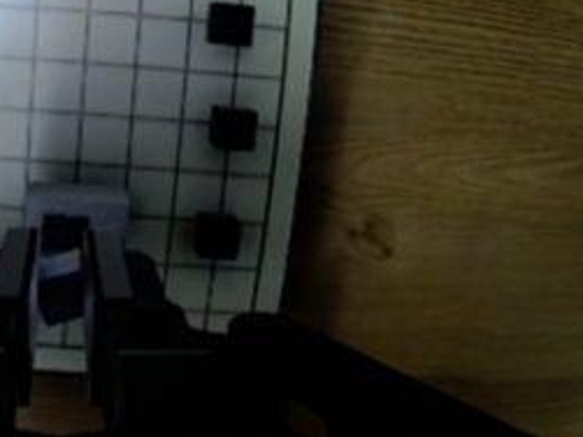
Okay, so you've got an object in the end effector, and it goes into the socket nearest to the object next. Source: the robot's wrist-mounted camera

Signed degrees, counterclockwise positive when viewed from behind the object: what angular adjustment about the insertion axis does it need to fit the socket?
-23
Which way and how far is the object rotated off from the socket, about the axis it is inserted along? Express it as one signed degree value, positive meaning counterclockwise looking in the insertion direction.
+23°
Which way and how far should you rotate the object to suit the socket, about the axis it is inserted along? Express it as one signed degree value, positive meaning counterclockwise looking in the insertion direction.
-23°
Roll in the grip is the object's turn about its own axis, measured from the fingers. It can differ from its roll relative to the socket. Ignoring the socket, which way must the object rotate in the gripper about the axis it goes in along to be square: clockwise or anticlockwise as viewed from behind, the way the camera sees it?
clockwise
